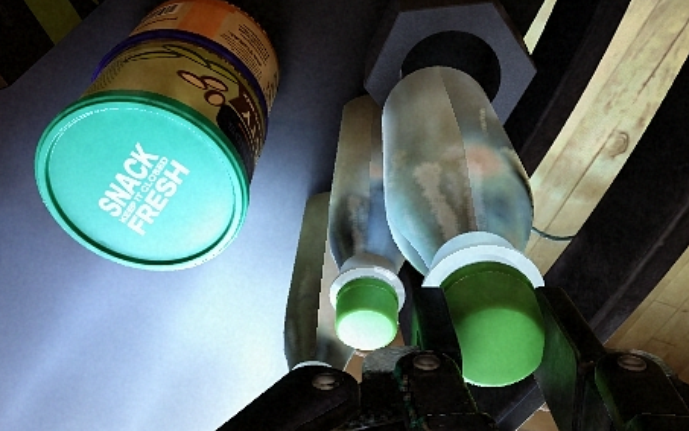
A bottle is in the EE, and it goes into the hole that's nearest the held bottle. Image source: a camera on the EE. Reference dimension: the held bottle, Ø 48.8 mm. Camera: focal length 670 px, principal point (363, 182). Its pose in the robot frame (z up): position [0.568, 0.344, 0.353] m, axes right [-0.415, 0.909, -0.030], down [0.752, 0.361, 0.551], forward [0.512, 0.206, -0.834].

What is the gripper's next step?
Tilt the bottle's back end 2.6 deg left and 9.0 deg farther from the camera, pivoting on its leading end. Move the bottle 9.2 mm right. Then guide it straight in.
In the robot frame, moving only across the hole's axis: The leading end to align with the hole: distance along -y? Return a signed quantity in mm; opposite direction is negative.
-7.2
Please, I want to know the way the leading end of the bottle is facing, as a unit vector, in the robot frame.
[0.15, 0.05, -0.99]
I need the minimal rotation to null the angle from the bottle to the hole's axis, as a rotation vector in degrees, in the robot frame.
[-3, 9, 0]
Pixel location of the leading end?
(436, 119)
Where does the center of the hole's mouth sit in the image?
(449, 79)
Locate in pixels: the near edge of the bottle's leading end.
(427, 67)
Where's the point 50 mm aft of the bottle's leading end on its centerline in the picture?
(447, 161)
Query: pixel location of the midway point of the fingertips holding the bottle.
(485, 323)
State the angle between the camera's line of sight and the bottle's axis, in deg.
19.5 deg
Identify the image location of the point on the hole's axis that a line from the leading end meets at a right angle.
(456, 115)
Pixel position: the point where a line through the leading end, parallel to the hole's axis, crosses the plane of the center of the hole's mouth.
(431, 83)
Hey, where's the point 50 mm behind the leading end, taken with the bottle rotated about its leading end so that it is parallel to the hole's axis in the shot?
(444, 180)
